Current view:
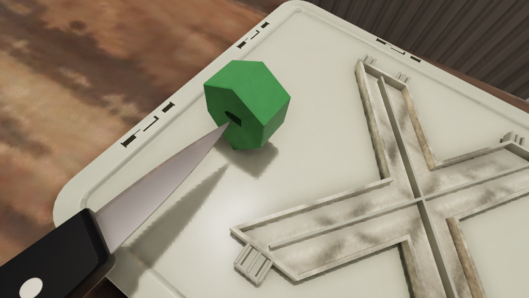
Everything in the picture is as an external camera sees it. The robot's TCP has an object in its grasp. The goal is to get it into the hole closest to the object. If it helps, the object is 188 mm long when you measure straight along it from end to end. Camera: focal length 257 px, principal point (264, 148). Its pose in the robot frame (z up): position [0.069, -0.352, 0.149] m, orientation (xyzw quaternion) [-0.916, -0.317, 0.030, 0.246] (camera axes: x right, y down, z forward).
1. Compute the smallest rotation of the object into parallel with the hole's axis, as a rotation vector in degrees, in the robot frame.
[4, 0, 2]
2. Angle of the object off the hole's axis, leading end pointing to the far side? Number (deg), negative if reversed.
3
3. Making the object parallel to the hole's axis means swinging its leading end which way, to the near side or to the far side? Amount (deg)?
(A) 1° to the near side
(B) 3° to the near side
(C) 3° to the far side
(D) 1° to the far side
B
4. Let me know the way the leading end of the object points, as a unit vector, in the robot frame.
[0.03, 1.00, -0.07]
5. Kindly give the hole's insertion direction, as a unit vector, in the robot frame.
[0.00, 1.00, 0.00]
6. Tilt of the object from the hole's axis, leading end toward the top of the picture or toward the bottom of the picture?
down
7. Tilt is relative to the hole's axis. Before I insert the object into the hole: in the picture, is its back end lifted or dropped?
Lifted
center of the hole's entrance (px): (232, 117)
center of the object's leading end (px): (232, 120)
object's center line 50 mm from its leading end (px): (145, 193)
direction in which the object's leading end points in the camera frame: [0.61, -0.63, 0.49]
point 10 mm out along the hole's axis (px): (218, 131)
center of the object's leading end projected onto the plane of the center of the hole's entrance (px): (233, 119)
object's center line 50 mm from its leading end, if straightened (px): (150, 199)
